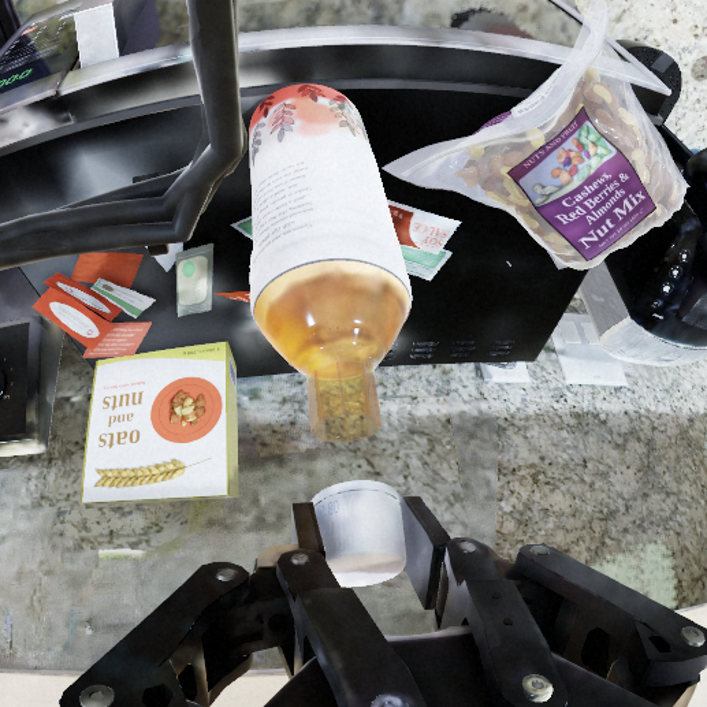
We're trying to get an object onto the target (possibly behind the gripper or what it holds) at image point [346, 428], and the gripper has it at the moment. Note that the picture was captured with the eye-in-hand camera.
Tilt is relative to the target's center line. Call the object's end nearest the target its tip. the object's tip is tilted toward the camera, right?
no
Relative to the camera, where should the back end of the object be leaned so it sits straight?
Away from the camera
